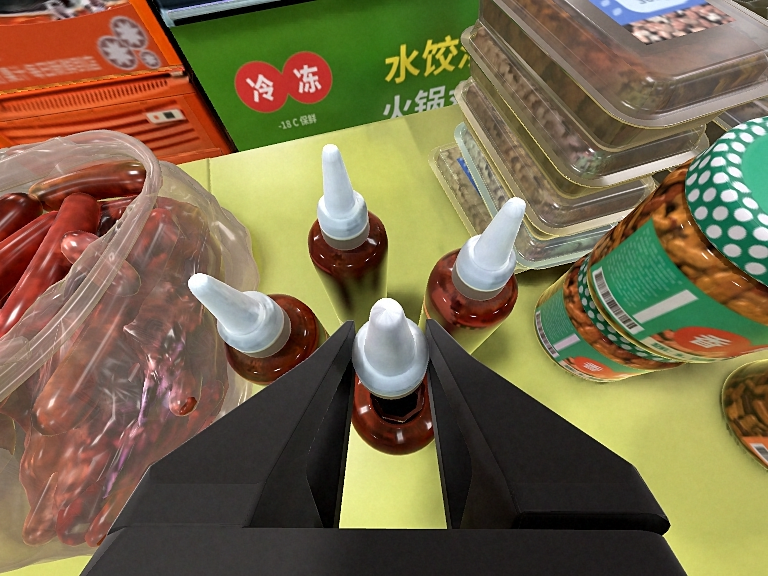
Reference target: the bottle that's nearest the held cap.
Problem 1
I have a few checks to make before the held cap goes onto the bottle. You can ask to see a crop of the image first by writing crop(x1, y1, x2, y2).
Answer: crop(300, 280, 490, 470)
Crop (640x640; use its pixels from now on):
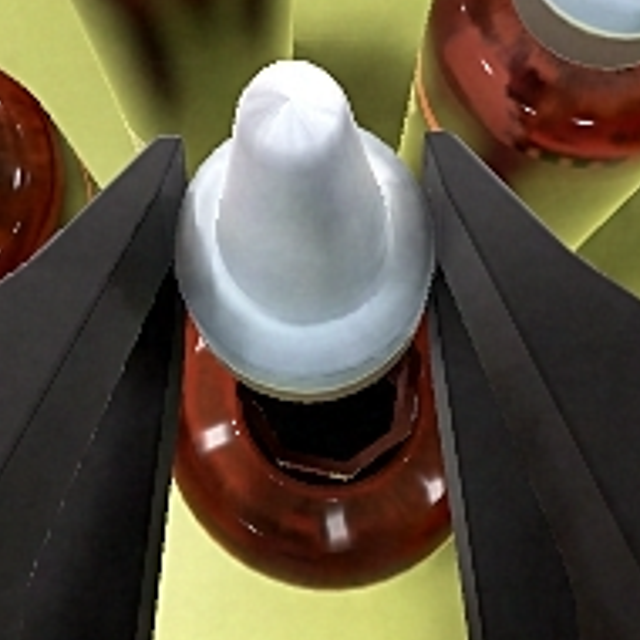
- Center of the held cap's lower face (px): (306, 279)
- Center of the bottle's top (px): (329, 374)
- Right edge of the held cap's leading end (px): (425, 278)
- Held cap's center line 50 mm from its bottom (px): (298, 144)
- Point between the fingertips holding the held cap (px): (304, 176)
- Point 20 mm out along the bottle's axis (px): (330, 351)

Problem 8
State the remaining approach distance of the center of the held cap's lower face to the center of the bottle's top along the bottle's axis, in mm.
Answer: Hard to tell when looking along the axis: probably 3 to 17 mm. A side view would help.
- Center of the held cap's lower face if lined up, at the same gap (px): (329, 368)
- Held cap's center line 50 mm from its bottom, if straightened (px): (297, 147)
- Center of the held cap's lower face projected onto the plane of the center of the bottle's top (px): (307, 287)

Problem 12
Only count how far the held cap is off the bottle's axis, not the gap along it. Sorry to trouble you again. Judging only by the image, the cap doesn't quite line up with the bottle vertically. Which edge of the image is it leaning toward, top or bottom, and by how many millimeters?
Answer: Top, 10 mm

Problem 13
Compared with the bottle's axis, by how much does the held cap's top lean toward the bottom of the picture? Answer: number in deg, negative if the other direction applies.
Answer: 0

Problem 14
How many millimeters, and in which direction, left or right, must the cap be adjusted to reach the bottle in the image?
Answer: 2 mm, right

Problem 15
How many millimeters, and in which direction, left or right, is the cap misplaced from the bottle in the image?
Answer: 2 mm, left
